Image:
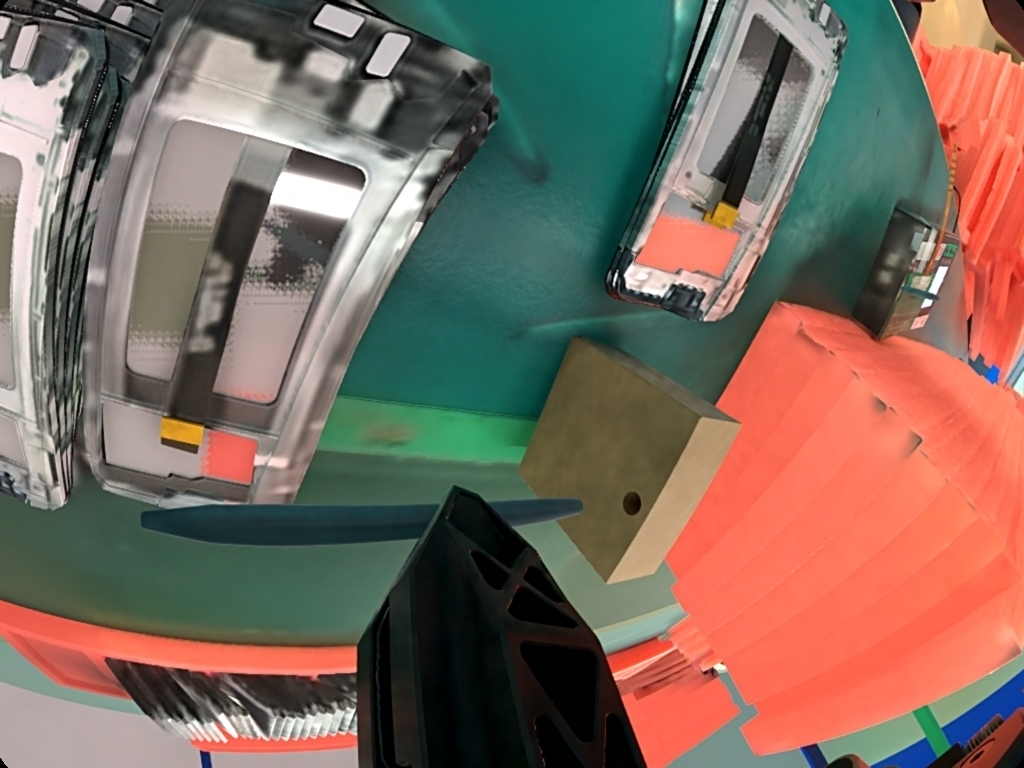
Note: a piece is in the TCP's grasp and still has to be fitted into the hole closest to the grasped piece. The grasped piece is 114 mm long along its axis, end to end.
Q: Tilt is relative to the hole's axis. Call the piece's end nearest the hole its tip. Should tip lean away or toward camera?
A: toward
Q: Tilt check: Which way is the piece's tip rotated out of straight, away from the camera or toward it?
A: The tip is rotated 20° away from the camera.
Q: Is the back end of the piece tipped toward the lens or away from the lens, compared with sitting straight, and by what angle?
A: Toward the lens, 20°
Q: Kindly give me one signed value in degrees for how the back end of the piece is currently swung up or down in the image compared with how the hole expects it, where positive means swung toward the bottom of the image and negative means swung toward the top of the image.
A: +3°
